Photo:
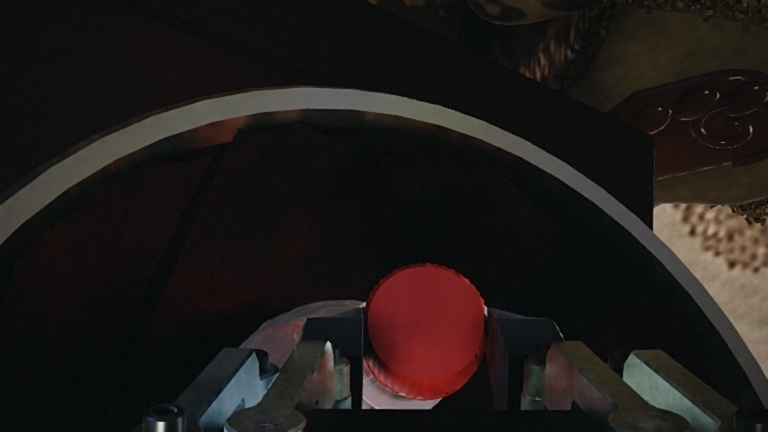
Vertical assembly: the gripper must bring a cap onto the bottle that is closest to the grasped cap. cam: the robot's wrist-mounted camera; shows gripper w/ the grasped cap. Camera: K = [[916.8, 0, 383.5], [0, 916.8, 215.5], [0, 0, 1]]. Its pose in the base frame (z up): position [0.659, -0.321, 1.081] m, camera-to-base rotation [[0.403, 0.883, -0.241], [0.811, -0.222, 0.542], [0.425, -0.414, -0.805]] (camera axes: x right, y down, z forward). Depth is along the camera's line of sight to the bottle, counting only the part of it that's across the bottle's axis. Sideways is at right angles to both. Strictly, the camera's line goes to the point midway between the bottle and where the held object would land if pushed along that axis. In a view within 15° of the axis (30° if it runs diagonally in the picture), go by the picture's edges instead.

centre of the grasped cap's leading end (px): (421, 339)
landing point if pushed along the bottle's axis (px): (400, 354)
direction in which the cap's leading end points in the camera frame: [-0.02, 0.36, 0.93]
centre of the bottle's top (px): (399, 353)

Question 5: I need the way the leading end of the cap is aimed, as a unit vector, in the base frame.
[0.09, 0.41, -0.91]
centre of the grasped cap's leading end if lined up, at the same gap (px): (421, 338)
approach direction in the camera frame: [-0.43, 0.41, 0.81]

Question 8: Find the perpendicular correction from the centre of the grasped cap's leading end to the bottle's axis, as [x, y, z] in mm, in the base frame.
[-0.3, -0.1, 0.0]
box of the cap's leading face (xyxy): [361, 281, 482, 400]

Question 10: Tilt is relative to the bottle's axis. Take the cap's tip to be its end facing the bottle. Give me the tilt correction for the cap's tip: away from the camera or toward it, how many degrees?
Toward the camera, 23°
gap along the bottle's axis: 12 mm
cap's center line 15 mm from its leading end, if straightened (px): (450, 320)

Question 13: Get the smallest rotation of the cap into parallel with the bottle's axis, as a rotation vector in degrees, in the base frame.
[-24, 5, 0]
